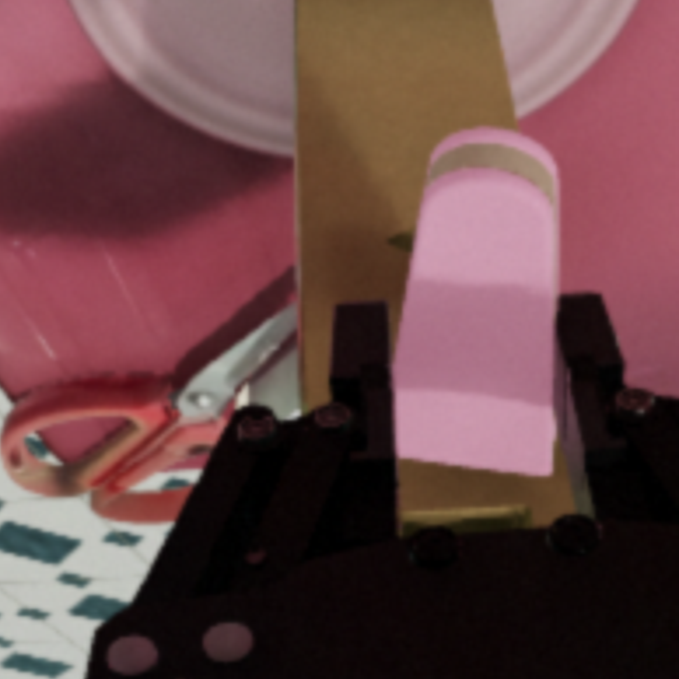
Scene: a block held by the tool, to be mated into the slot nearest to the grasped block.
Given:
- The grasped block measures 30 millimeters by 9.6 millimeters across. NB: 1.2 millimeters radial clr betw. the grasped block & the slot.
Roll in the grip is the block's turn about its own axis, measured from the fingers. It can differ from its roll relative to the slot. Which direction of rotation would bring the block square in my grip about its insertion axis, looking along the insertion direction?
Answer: Counterclockwise

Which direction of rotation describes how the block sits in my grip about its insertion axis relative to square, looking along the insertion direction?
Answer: Clockwise

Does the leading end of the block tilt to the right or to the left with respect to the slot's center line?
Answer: right

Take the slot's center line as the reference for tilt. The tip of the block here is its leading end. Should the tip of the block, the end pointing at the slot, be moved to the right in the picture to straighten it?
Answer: No

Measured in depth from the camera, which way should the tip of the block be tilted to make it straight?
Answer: Toward the camera

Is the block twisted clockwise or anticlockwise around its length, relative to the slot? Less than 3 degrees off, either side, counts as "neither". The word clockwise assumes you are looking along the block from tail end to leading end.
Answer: clockwise

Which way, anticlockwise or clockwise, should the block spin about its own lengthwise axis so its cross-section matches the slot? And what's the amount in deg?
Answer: 14.2 degrees anticlockwise

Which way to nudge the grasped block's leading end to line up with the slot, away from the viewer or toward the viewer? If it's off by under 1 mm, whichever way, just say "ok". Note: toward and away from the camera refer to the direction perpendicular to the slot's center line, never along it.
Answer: toward

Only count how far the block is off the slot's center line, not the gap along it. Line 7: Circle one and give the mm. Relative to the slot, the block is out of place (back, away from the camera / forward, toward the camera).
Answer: Back, away from the camera, 14.6 mm

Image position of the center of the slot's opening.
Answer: [444, 539]

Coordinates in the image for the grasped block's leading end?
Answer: [467, 444]

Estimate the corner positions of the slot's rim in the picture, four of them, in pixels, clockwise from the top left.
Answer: [350, 513], [530, 504], [539, 563], [353, 573]

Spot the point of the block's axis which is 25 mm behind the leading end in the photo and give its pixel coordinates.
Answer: [475, 376]

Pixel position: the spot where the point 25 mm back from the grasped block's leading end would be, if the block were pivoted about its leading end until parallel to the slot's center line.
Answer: [486, 371]

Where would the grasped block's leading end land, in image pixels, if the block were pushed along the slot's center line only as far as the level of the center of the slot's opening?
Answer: [460, 470]

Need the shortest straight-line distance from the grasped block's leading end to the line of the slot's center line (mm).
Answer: 14.6
